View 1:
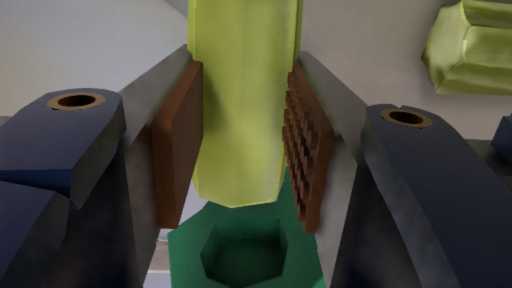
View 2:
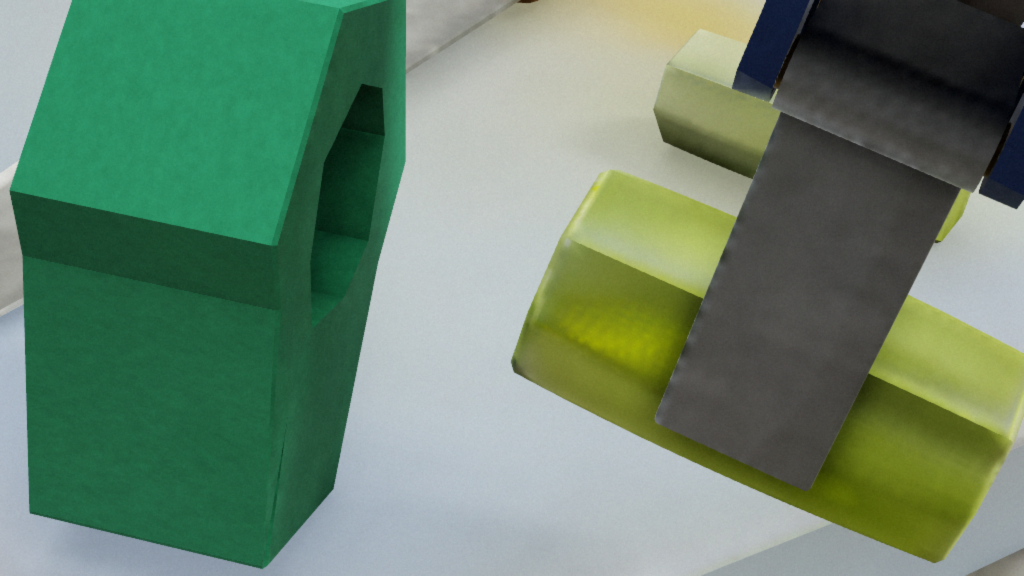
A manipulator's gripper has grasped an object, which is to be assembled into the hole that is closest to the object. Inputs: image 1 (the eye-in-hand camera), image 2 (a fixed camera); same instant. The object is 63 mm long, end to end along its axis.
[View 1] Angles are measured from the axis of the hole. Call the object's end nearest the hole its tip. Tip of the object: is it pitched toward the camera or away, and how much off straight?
Toward, 11.6°

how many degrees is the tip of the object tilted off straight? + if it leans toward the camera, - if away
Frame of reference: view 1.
+11.6°

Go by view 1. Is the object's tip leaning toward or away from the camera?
It's leaning toward the camera.

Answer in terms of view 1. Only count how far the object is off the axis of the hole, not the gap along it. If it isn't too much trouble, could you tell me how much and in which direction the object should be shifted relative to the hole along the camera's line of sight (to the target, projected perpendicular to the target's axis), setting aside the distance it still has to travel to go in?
3 mm toward the camera

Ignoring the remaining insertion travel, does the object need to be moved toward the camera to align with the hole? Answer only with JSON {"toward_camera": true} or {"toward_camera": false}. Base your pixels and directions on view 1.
{"toward_camera": true}

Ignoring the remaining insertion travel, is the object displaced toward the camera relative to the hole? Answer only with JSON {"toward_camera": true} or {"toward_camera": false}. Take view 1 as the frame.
{"toward_camera": false}

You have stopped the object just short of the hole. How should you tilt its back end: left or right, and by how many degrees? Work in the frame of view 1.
Left, 7.7°

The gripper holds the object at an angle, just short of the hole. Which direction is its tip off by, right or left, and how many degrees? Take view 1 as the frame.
Left, 7.7 degrees

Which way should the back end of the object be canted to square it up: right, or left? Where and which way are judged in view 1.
It should be canted left.
